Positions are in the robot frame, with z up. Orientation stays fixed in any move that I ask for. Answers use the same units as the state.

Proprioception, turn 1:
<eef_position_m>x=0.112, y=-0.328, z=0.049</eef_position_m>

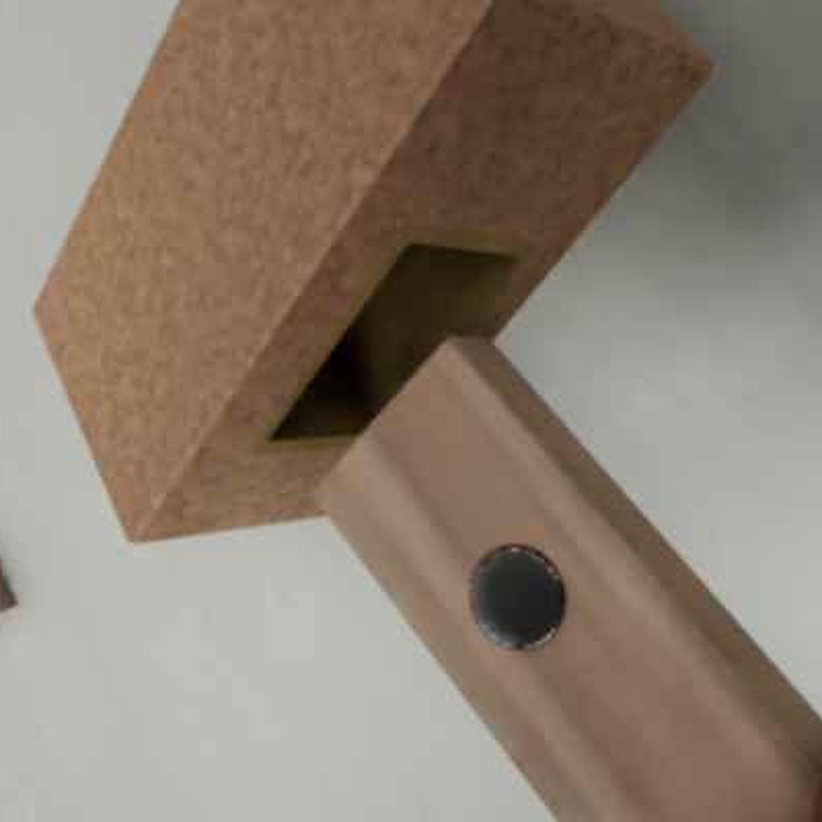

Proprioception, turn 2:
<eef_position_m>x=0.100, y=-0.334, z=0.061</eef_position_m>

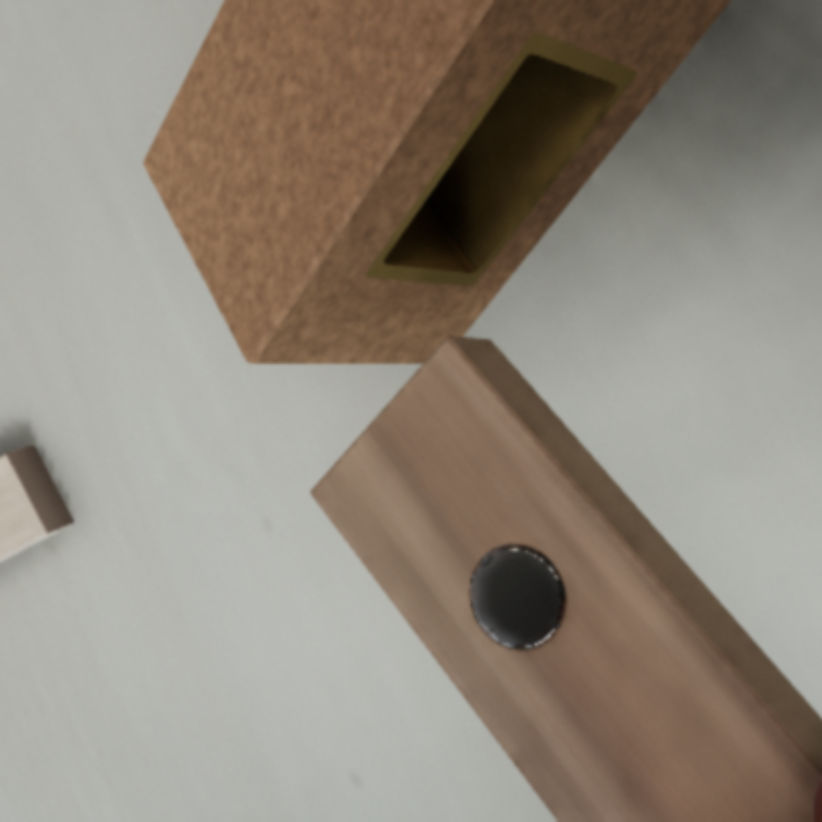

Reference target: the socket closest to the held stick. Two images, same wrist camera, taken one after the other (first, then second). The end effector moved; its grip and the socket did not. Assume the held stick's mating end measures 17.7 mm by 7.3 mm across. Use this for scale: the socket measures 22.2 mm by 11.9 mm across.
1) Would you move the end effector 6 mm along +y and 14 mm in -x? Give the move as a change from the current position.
x=-0.014, y=0.006, z=0.000
